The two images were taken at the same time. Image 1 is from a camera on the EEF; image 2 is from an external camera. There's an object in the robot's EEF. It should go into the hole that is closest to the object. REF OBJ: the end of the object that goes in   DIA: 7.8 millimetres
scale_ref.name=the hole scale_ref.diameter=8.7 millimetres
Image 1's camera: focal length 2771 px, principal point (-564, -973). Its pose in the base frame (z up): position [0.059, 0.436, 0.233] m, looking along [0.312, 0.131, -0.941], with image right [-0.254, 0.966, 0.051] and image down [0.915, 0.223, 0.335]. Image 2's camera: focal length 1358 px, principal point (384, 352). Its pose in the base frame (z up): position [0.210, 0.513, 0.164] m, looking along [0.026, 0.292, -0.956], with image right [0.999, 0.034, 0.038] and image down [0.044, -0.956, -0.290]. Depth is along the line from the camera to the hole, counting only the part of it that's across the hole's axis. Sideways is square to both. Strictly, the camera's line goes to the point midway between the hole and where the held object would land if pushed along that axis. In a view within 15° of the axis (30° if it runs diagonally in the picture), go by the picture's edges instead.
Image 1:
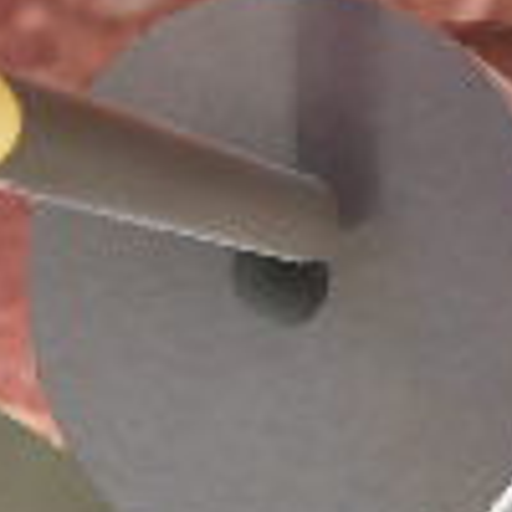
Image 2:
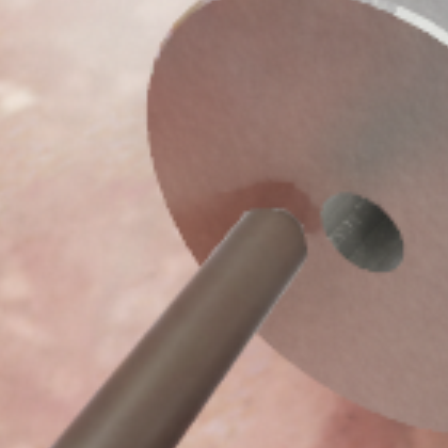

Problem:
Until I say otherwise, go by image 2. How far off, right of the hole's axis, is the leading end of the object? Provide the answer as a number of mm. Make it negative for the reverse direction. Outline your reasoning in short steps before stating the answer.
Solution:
Leading end at (283, 226), hole at (362, 233)
Gap along the axis ≈ 4.4 mm
Pushed straight in, it lands at (310, 198)
Its miss has a component of 61.5 px left
Scale that way ≈ 11.13 px/mm
Offset = 61.5 / 11.13 = 5.5 mm
Final answer: -5.5
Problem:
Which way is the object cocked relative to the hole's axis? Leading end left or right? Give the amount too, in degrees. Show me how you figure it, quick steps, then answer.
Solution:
Leading end at (283, 226)
20 mm back along its center line: (168, 376)
If it were straight, that would be at (143, 369)
The difference has a component of 23.0 px right
At about 12.64 px/mm, that's 23.0 / 12.64 = 1.8 mm
Its tail end leans asin(1.8 / 20) = 5° that way, so its leading end points left
Final answer: Left, 5 degrees
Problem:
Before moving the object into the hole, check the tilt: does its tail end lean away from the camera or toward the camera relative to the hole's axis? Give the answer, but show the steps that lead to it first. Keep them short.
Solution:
If it were straight, the object would be seen about 53° from end-on
It's seen about 49° from end-on
Its tail end leans 53 - 49 = 4° toward the camera, so its leading end points away from the camera
Final answer: Toward
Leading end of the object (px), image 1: (312, 221)
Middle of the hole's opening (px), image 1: (280, 272)
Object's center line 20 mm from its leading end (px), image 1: (190, 183)
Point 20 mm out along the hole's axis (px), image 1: (172, 210)
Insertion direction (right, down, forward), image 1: [0.61, 0.52, 0.60]
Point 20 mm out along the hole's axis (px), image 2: (233, 375)
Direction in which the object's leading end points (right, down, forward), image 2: [0.41, -0.65, 0.64]
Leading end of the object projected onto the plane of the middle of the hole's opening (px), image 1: (334, 235)
